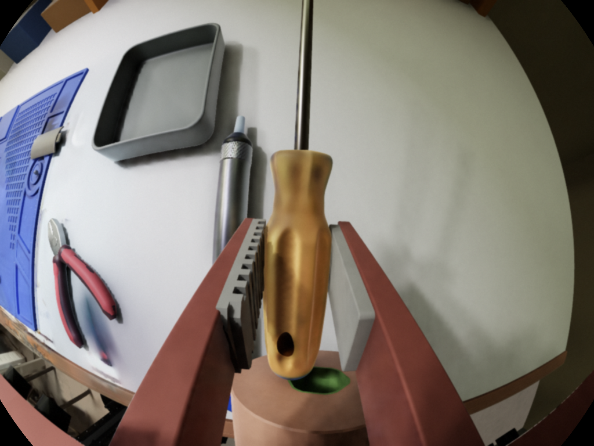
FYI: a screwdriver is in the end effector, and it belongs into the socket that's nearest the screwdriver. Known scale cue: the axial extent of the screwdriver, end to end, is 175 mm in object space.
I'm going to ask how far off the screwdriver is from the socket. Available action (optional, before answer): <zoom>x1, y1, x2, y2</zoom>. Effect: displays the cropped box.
<zoom>150, 126, 470, 446</zoom>
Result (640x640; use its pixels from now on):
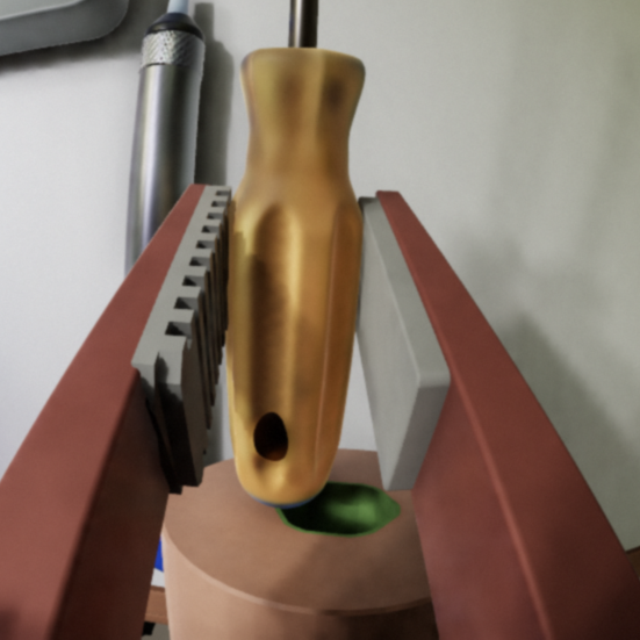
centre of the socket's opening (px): (336, 506)
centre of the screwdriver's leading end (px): (281, 489)
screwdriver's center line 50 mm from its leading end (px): (294, 236)
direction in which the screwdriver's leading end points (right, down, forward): [-0.05, 0.99, 0.13]
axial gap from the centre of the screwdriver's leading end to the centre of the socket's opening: 2 mm
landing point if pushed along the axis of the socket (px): (281, 498)
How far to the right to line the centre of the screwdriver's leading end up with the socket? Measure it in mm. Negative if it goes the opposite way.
10
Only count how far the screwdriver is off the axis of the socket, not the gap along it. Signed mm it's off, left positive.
10 mm
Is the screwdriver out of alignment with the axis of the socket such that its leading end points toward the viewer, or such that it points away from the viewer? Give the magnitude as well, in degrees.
away, 17°
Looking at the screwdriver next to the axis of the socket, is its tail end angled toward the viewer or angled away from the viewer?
toward
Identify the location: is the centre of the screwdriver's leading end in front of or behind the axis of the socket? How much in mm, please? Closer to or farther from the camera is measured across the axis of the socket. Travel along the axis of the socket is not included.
behind, 3 mm
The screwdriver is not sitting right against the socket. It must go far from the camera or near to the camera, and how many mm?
Near to the camera, by 3 mm.
